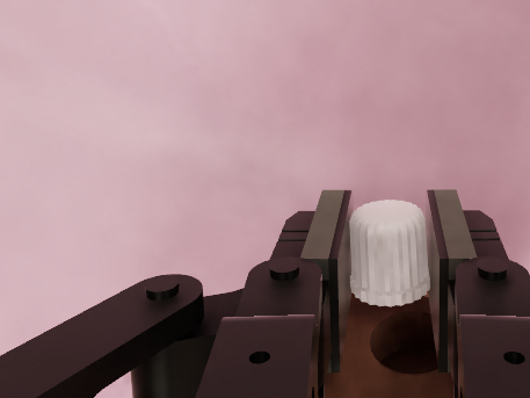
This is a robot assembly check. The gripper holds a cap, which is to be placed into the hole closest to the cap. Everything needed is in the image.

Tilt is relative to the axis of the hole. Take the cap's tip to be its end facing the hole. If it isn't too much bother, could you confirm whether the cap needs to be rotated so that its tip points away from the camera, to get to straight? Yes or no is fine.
Yes
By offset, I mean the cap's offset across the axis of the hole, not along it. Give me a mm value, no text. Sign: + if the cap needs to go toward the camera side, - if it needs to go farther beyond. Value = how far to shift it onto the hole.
7
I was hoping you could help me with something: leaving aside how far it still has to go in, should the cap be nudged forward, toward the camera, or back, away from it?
forward
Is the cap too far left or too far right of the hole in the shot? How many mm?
Left, 4 mm
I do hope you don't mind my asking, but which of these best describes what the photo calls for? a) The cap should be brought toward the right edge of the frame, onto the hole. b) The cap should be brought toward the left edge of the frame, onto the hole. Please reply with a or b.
a
